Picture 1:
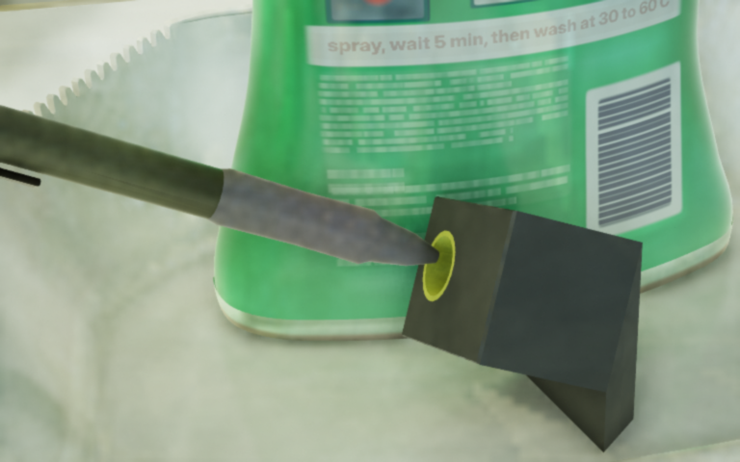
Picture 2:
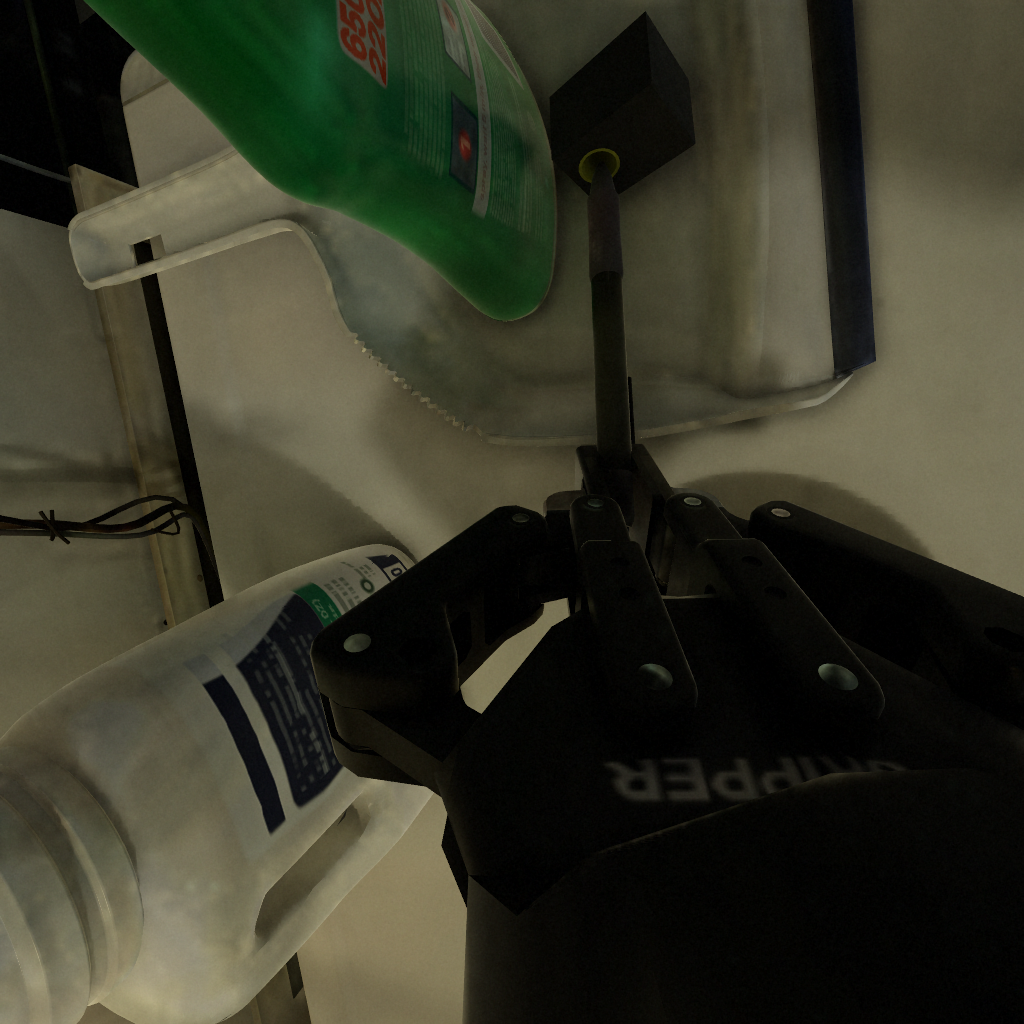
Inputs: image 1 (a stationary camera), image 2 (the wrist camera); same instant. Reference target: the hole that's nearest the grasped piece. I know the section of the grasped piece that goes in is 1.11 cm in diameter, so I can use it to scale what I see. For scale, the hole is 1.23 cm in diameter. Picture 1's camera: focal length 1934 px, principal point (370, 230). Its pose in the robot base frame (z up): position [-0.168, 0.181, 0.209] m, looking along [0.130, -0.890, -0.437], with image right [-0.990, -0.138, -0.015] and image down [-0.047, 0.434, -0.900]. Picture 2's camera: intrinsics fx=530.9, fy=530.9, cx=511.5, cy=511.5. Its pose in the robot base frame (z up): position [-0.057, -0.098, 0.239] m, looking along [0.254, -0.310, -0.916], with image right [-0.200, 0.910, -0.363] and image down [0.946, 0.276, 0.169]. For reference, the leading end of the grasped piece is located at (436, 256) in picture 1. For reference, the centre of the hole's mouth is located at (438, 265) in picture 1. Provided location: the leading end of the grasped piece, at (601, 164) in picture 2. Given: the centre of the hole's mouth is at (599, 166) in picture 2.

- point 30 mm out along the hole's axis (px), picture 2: (603, 238)

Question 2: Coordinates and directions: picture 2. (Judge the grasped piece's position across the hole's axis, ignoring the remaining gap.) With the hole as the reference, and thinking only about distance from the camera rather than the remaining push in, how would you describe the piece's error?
Closer to the camera than the target

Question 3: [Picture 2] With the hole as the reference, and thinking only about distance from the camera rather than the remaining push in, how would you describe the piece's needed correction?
Further from the camera
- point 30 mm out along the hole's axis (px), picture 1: (301, 233)

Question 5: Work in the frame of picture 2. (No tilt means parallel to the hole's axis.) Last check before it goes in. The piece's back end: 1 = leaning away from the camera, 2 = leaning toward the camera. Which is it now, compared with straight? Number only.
2

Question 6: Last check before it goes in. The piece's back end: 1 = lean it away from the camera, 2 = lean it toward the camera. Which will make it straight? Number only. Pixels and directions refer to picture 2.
1
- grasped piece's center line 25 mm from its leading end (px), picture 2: (603, 223)

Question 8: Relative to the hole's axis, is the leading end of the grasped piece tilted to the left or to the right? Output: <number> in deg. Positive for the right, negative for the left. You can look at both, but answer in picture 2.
1
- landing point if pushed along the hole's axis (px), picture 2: (600, 160)
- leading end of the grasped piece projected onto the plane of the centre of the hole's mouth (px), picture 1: (444, 258)

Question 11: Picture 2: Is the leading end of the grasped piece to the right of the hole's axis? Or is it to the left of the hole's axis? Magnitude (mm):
0.7 mm right

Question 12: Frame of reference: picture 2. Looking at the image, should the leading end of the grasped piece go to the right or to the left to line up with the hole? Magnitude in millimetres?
0.7 mm left
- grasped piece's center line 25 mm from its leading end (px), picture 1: (322, 225)

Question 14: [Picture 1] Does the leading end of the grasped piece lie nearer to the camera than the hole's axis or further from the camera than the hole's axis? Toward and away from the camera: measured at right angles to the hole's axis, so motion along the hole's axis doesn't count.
nearer

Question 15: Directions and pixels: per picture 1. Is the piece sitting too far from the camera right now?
No
